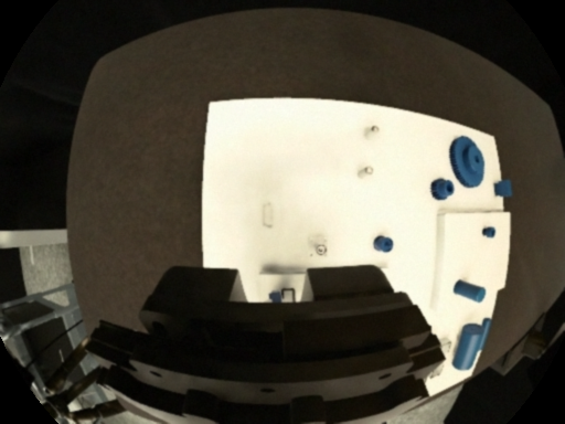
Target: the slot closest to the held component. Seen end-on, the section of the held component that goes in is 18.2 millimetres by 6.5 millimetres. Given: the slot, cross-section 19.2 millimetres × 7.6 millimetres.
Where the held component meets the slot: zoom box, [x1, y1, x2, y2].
[230, 250, 350, 370]
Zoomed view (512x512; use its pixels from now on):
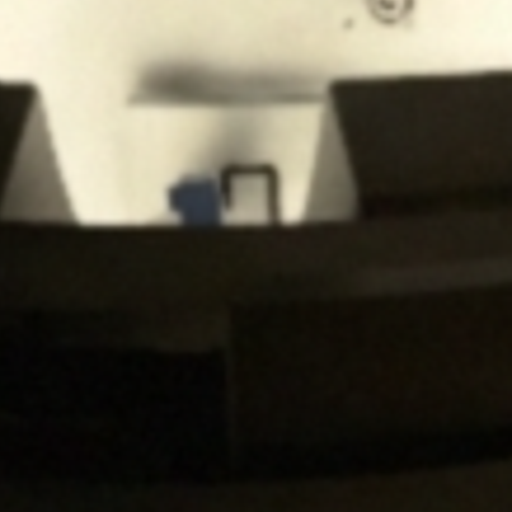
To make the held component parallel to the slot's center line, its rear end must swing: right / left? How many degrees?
Can't tell exactly from this view: somewhere between 9° left and 24° right. I'd look again from closer, or from another side.
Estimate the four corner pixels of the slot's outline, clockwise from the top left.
(230, 175), (269, 174), (269, 261), (231, 262)
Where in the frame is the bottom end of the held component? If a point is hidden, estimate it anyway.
(202, 216)
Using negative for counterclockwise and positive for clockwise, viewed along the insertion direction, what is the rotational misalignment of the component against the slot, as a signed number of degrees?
-9°
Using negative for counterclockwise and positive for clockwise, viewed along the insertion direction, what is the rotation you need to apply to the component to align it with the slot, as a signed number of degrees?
+9°
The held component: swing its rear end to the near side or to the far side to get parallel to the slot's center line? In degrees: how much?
Hard to tell from this view: probably between 18° to the near side and 15° to the far side. A closer look or another angle would help.
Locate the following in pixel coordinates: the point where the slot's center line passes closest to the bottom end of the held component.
(250, 226)
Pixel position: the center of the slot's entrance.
(250, 219)
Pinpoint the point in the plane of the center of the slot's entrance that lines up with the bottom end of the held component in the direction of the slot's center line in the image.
(202, 209)
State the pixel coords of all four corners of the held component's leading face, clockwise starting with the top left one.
(177, 176), (211, 170), (227, 256), (194, 261)
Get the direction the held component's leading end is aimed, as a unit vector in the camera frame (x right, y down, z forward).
[-0.03, 0.09, 1.00]
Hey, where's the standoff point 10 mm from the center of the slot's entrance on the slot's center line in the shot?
(252, 238)
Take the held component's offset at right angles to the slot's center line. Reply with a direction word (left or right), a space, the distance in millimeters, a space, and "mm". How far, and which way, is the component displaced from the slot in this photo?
left 9.3 mm
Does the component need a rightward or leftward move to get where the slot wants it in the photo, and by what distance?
Rightward, 9.3 mm
